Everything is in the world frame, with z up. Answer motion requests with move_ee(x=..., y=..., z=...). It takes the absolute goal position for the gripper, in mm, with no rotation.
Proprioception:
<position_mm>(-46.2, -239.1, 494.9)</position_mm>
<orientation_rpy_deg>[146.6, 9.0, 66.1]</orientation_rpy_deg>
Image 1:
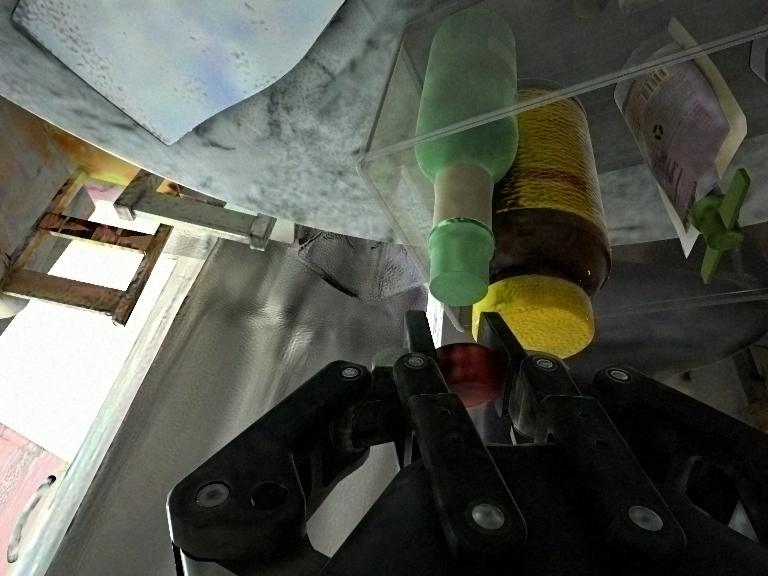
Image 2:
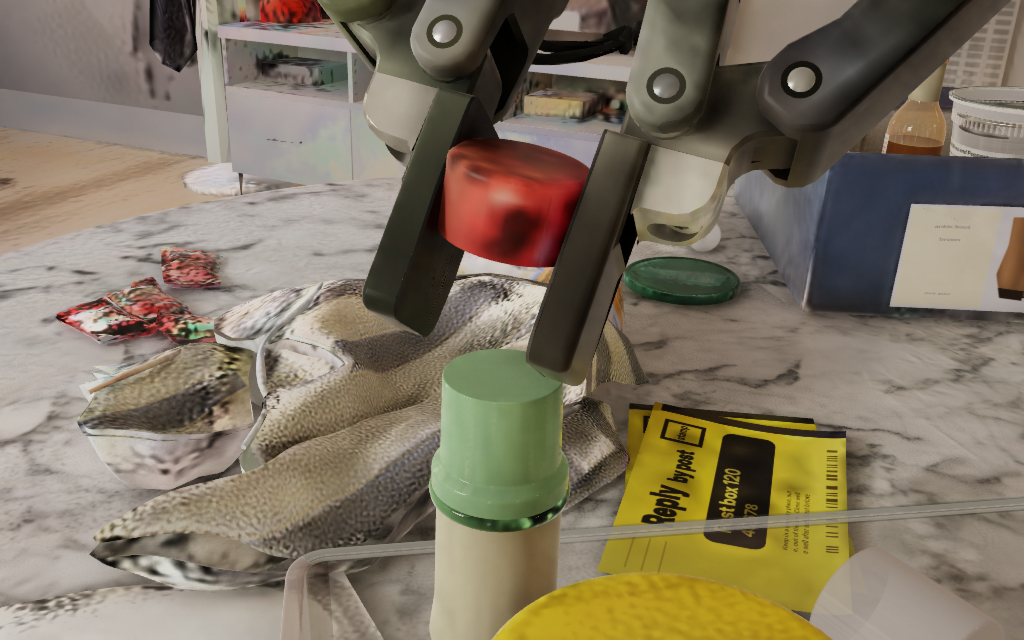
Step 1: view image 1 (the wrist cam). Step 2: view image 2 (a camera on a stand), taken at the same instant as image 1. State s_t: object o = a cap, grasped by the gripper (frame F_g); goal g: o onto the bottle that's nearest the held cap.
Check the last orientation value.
[146.6, 9.0, 66.1]
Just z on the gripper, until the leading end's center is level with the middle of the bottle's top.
move_ee(x=-46.2, y=-239.1, z=468.1)
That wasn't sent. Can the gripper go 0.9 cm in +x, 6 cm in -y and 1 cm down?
move_ee(x=-37.2, y=-299.1, z=484.9)
